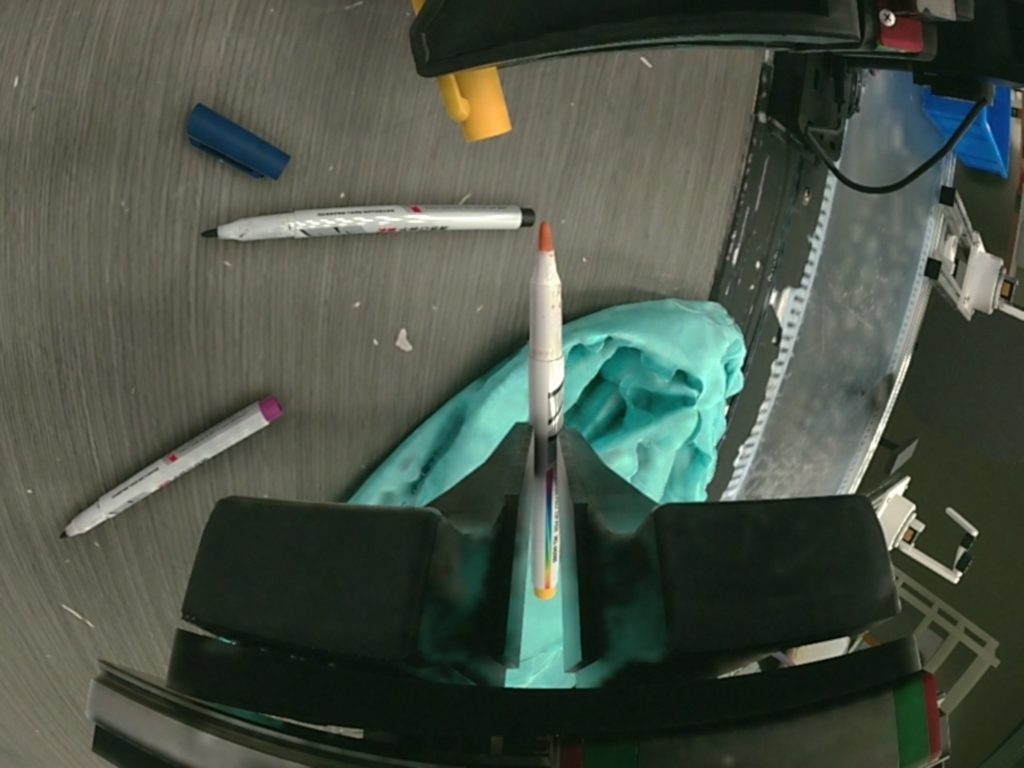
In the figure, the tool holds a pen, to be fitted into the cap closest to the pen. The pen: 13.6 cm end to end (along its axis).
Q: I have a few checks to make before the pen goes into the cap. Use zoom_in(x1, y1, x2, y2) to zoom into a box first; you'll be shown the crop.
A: zoom_in(390, 50, 670, 330)
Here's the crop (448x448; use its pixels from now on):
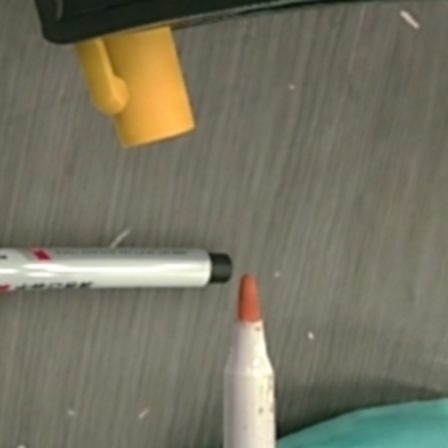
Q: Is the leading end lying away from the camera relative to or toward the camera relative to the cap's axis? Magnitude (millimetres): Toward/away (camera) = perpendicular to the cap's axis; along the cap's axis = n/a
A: Hard to tell from this view: somewhere between 4 mm toward and 9 mm away. I'd look again from closer, or from another side.
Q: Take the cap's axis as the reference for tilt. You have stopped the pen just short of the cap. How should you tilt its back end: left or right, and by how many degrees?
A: Right, 12°
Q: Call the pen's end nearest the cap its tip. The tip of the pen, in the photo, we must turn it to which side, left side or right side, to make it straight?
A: left
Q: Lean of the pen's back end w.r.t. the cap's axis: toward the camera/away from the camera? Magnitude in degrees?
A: Toward, 8°
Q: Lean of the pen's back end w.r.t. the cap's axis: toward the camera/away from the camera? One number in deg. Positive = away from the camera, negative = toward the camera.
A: -8
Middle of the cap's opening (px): [158, 136]
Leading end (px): [247, 273]
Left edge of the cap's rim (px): [127, 144]
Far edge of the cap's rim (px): [158, 134]
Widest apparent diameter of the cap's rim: 63 px
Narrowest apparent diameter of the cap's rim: 4 px
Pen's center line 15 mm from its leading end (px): [248, 365]
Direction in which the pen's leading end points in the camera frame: [-0.03, -0.89, -0.45]
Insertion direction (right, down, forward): [-0.25, -0.80, -0.55]
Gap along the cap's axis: 25 mm
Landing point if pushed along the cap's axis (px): [209, 122]
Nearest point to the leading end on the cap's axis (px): [200, 290]
